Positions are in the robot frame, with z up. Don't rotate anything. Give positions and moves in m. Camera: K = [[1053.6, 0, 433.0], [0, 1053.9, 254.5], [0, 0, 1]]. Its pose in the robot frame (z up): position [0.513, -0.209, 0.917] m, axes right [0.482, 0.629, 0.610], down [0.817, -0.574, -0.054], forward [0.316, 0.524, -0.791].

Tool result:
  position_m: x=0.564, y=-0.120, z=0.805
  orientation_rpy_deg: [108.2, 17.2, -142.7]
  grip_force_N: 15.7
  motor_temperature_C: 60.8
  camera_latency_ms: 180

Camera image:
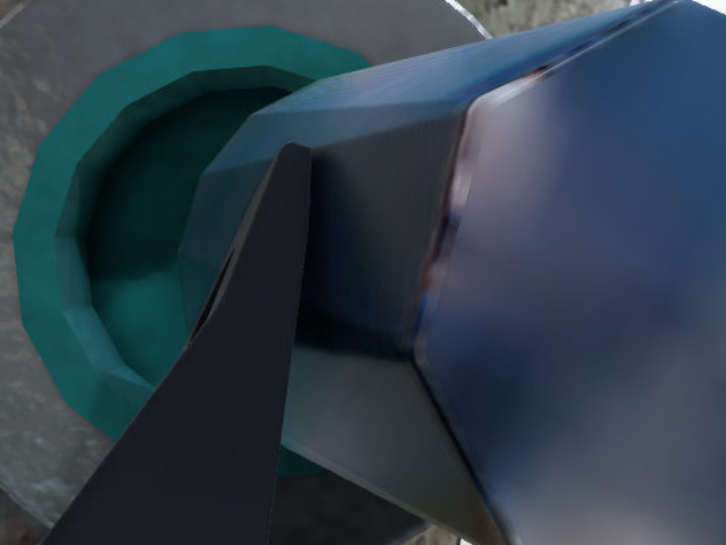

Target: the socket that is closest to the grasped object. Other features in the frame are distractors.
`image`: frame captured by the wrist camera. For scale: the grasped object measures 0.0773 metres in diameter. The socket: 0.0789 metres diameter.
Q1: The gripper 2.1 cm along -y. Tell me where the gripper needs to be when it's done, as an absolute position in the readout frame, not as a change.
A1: x=0.564, y=-0.141, z=0.805
